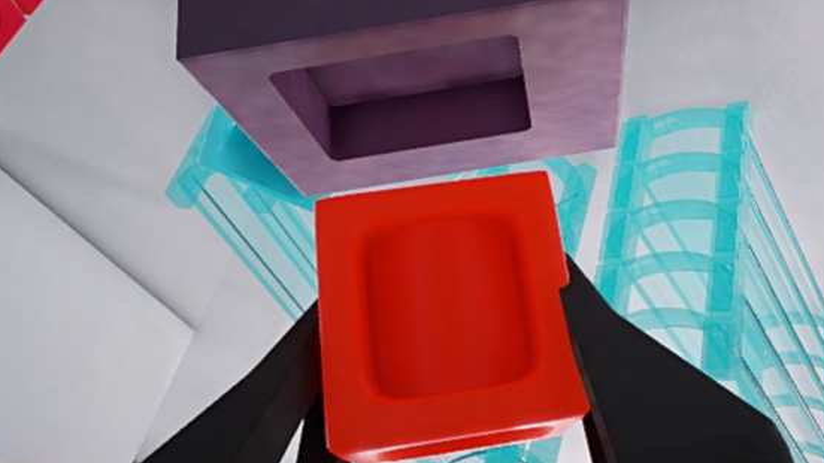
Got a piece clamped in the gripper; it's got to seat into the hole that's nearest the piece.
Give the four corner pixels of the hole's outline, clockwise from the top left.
(264, 74), (517, 32), (532, 130), (332, 162)
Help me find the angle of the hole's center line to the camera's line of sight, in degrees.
65°
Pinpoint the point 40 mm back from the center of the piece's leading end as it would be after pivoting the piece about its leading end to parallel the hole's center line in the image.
(457, 420)
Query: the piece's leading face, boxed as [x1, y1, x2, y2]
[311, 165, 549, 258]
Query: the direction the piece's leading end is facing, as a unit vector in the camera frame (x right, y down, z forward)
[-0.15, -0.89, 0.43]
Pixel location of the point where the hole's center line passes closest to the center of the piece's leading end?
(424, 214)
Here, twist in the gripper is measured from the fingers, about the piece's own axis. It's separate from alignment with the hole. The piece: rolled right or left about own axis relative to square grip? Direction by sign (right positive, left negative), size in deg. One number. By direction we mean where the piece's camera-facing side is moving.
7
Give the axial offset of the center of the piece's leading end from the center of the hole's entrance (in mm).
24.7 mm
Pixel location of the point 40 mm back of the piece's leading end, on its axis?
(460, 420)
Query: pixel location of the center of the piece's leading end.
(435, 216)
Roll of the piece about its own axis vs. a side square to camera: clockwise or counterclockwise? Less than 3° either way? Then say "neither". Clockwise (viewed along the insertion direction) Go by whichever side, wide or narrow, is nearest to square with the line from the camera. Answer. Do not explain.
neither
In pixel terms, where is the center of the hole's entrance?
(414, 105)
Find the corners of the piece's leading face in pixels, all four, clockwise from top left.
(311, 195), (549, 165), (533, 232), (342, 258)
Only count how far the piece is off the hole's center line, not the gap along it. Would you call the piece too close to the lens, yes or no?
No
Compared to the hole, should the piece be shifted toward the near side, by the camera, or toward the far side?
Toward the near side, 2.4 mm.
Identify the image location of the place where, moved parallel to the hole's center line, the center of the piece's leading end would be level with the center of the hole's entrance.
(424, 108)
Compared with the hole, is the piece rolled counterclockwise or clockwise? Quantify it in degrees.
Clockwise, 7°
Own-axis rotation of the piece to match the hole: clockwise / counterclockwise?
Counterclockwise
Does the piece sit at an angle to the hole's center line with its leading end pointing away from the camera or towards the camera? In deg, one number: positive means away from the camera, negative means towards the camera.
0
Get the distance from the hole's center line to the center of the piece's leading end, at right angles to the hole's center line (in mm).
3.2 mm
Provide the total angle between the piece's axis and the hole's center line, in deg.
1°
